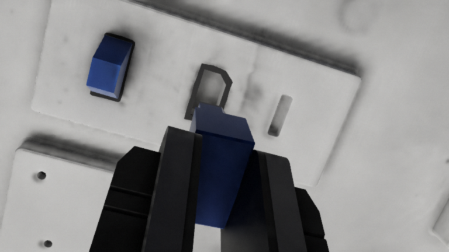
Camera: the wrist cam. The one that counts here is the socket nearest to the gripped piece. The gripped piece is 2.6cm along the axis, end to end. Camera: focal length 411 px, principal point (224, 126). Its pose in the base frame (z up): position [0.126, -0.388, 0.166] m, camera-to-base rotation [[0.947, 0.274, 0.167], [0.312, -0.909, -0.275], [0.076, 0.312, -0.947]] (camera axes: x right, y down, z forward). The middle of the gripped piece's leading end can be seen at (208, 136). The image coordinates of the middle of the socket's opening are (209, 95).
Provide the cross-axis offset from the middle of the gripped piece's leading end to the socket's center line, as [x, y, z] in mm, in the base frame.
[2.8, -0.9, 0.0]
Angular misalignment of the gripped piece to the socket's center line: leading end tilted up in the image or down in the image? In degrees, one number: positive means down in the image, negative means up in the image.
-2
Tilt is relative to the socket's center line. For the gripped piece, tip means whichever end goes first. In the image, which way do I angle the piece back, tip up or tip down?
Tip down
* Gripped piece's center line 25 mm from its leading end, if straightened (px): (212, 177)
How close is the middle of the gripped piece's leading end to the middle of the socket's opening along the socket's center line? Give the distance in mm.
Unclear from nearly end-on: probably 38 to 55 mm. A side view would settle it.
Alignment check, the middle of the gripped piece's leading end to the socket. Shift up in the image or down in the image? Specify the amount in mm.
Down, 1.7 mm
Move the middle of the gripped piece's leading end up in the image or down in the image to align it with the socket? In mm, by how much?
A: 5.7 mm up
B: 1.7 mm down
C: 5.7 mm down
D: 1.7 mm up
B
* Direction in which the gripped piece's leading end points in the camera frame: [-0.07, -0.35, 0.93]
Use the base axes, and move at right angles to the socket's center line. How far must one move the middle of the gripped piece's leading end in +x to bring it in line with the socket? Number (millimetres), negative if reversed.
+2.8
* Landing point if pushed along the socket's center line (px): (203, 91)
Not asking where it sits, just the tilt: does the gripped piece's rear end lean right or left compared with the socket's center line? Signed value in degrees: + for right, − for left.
0
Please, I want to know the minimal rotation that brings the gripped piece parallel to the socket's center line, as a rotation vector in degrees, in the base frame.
[-2, -1, 0]
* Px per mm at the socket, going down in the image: 2.6
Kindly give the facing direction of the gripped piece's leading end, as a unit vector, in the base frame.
[-0.01, 0.04, -1.00]
